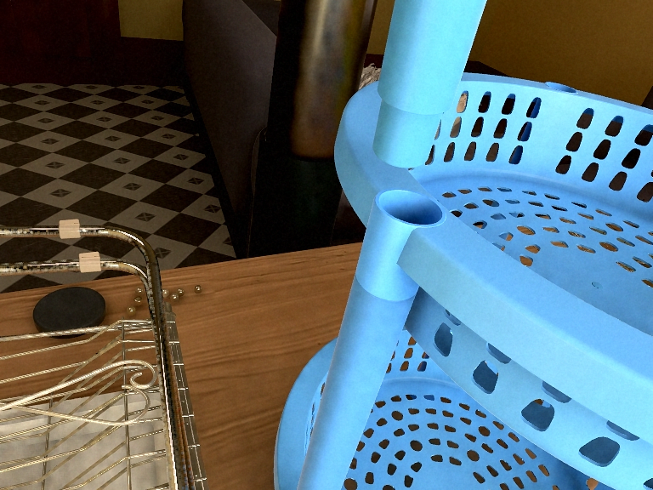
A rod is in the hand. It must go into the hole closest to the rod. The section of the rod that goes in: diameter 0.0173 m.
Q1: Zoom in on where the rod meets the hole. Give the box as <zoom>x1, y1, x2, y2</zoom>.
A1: <zoom>250, 20, 520, 290</zoom>
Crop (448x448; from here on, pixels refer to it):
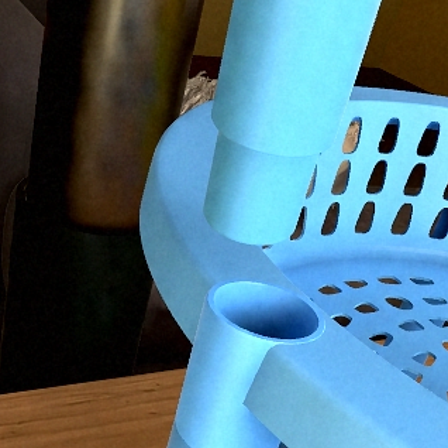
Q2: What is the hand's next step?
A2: Swing the rod's tail end 9° further from the camera, pivoting on its leading end. Move the rod 8 mm to the right and 7 mm nearer to the camera. Then slide it straight in.
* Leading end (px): [248, 219]
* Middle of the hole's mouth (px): [266, 309]
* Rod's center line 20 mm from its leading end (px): [275, 116]
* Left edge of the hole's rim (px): [215, 294]
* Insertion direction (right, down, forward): [-0.17, 0.80, 0.57]
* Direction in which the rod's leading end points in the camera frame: [-0.12, 0.72, 0.68]
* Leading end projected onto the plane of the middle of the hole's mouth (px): [230, 281]
